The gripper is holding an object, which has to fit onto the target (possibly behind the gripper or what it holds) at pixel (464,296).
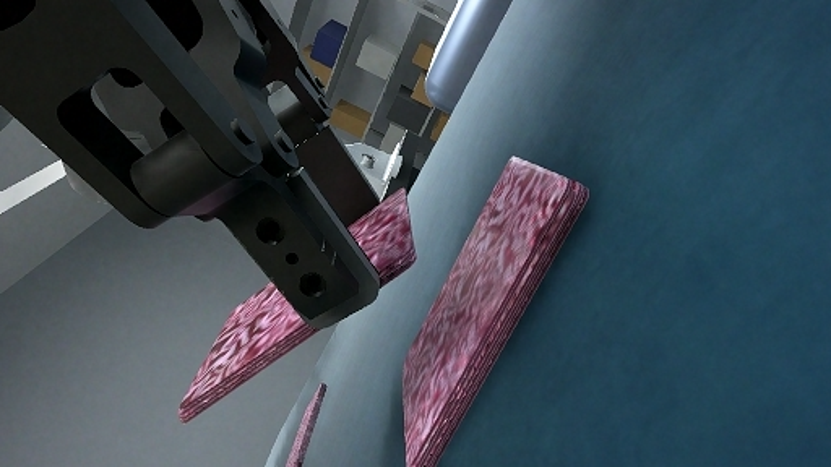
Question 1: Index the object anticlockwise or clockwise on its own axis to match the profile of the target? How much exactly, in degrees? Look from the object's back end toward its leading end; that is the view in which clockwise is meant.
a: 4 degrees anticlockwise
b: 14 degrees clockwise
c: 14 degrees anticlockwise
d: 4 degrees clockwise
a
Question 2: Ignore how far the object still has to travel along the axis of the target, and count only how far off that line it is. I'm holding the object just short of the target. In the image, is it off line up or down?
down
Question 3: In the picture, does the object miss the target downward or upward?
It misses downward in the picture.
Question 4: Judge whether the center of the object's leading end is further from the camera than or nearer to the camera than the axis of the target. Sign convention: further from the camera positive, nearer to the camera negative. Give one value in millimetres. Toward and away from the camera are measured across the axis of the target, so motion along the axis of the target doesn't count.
24
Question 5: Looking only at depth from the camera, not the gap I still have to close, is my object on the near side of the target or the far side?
It's on the far side.
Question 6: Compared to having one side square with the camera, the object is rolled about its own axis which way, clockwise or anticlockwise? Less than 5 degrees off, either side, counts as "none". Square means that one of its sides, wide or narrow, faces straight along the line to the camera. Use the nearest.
clockwise
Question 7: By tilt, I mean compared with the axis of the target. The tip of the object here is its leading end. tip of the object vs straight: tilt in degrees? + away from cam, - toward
+17°
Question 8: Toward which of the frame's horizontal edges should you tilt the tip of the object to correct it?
Toward the top edge
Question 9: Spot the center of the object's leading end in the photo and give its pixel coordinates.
(306, 298)
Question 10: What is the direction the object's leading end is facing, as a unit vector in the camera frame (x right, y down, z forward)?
[0.59, 0.73, 0.34]
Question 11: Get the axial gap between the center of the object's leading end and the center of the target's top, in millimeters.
43 mm
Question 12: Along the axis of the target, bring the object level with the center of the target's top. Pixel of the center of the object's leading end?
(422, 346)
